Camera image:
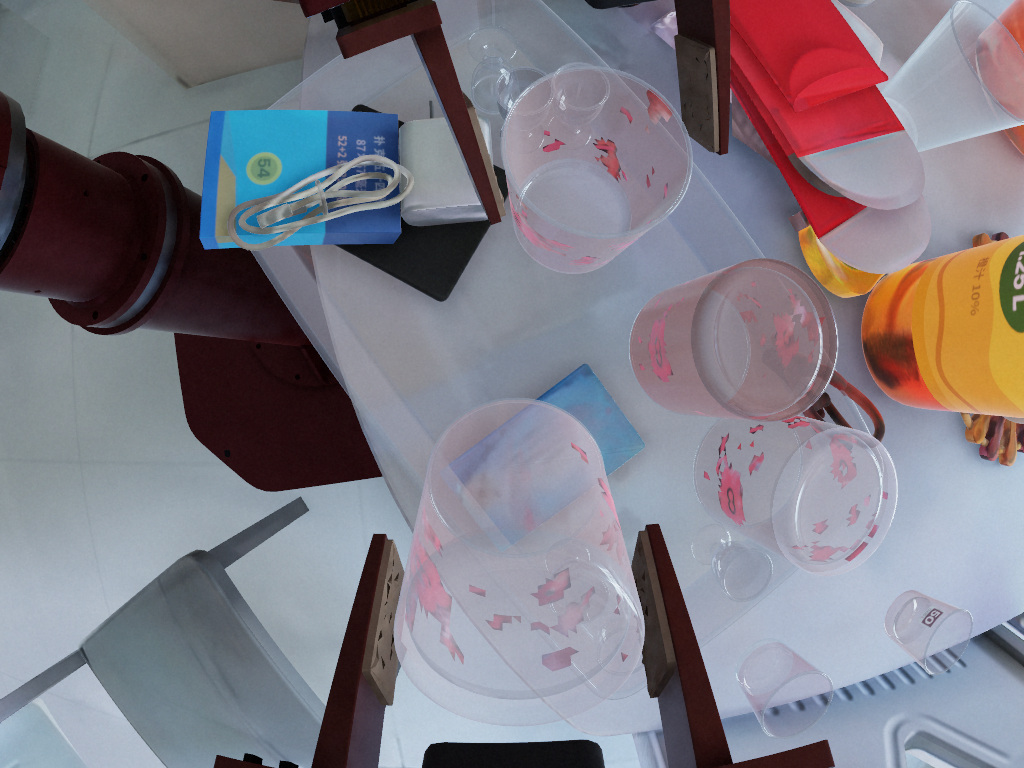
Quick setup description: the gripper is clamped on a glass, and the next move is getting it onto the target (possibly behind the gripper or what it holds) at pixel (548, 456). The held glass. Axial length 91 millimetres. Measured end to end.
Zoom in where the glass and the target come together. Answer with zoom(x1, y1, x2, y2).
zoom(330, 240, 820, 730)
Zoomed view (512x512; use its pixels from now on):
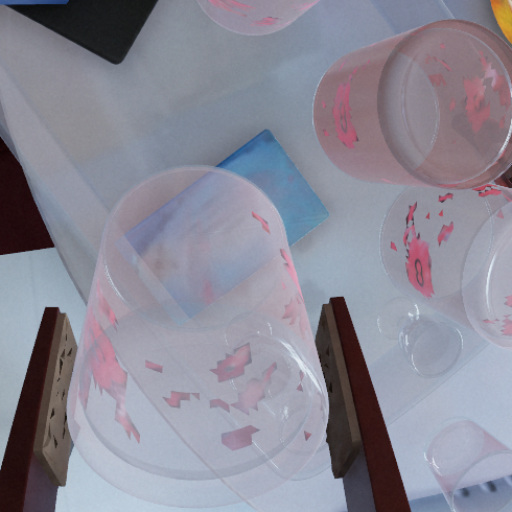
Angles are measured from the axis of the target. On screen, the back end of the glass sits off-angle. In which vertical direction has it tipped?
Down
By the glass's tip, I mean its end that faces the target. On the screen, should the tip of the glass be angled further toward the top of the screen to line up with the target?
No
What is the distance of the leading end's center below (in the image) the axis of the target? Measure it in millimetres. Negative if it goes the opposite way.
0.2
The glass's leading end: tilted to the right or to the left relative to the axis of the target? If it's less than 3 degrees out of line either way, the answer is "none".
none
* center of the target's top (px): (228, 226)
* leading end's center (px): (194, 253)
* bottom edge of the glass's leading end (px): (193, 330)
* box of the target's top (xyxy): [122, 126, 332, 320]
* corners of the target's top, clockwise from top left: (122, 234), (267, 126), (332, 215), (189, 320)
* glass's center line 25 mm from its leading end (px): (195, 288)
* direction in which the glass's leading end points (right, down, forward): [-0.01, -0.27, 0.96]
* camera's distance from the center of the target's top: 26.0 cm
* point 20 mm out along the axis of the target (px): (231, 233)
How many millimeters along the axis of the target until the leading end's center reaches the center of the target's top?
Hard to tell when looking along the axis: probably 44 to 71 mm. A side view would settle it.
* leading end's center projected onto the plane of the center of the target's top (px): (192, 226)
